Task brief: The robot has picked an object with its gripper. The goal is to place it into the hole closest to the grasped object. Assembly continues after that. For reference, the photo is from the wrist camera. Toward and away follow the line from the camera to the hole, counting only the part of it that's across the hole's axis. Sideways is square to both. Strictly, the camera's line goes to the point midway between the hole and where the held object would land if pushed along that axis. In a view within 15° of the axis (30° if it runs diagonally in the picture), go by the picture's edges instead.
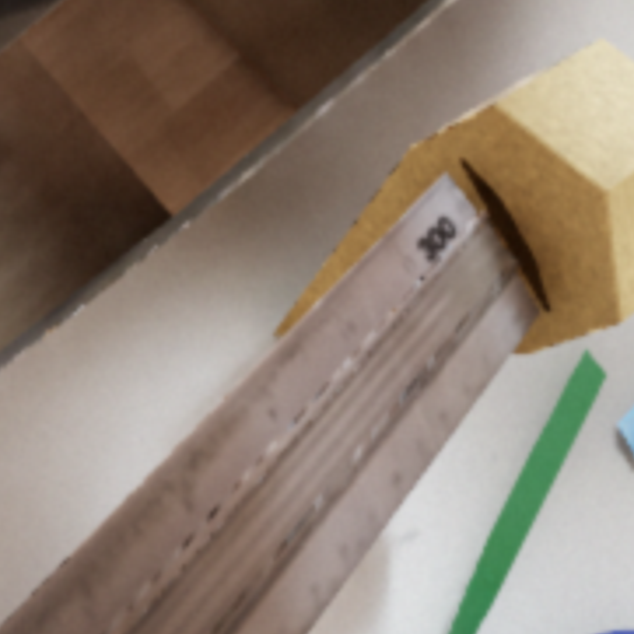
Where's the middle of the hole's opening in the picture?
(510, 232)
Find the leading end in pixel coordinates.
(496, 241)
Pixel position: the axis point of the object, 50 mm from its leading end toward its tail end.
(390, 367)
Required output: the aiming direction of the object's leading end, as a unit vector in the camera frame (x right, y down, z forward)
[0.46, -0.25, 0.85]
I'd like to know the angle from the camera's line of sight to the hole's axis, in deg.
46°
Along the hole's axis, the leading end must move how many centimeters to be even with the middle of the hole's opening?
0.5 cm
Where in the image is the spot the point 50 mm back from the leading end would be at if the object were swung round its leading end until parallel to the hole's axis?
(321, 363)
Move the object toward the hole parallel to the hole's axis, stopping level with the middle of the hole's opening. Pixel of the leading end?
(511, 230)
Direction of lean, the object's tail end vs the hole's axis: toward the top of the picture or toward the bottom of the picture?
down
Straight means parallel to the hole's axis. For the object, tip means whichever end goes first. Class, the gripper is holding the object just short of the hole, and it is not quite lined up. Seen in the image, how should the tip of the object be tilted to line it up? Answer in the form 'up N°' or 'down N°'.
down 8°
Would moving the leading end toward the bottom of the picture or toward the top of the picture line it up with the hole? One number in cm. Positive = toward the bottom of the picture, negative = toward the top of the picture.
0.0
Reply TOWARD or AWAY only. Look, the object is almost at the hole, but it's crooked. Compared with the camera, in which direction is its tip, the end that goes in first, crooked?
AWAY
